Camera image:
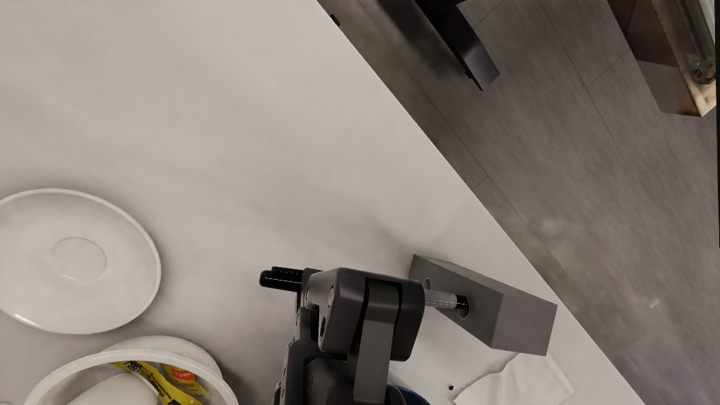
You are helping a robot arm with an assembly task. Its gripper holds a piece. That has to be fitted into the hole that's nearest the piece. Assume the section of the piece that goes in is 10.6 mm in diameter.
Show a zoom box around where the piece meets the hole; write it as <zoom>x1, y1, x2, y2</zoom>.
<zoom>420, 250, 520, 350</zoom>
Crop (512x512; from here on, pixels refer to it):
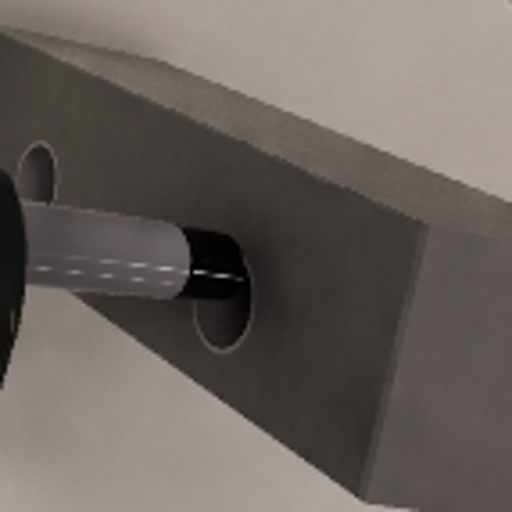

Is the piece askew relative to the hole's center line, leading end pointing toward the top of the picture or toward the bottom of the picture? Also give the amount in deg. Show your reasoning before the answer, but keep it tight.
Leading end at (225, 267)
20 mm back along its center line: (100, 252)
If it were straight, that would be at (96, 243)
The difference has a component of 7.8 px toward the bottom of the picture
At about 7.88 px/mm, that's 7.8 / 7.88 = 1.0 mm
Its rear end leans asin(1.0 / 20) = 3° that way, so its leading end points toward the top of the picture
Final answer: 3° up

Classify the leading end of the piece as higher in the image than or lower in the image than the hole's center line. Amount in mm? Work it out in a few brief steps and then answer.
Leading end at (225, 267), hole at (223, 299)
Gap along the axis ≈ 1.4 mm
Pushed straight in, it lands at (234, 269)
Its miss has a component of 32.0 px toward the top of the picture
Scale that way ≈ 7.67 px/mm
Offset = 32.0 / 7.67 = 4.2 mm
Final answer: 4.2 mm higher

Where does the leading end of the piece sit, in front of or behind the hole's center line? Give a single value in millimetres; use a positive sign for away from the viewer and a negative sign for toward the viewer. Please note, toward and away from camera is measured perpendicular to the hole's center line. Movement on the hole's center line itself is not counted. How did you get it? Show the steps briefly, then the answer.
Leading end at (225, 267), hole at (223, 299)
Gap along the axis ≈ 1.4 mm
Pushed straight in, it lands at (234, 269)
Its miss has a component of 8.0 px toward the viewer
Scale that way ≈ 4.53 px/mm
Offset = 8.0 / 4.53 = 1.8 mm
Final answer: -1.8

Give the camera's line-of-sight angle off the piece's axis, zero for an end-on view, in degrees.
52

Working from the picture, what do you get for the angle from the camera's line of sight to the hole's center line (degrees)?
55

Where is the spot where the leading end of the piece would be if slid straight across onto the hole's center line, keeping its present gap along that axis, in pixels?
(214, 297)
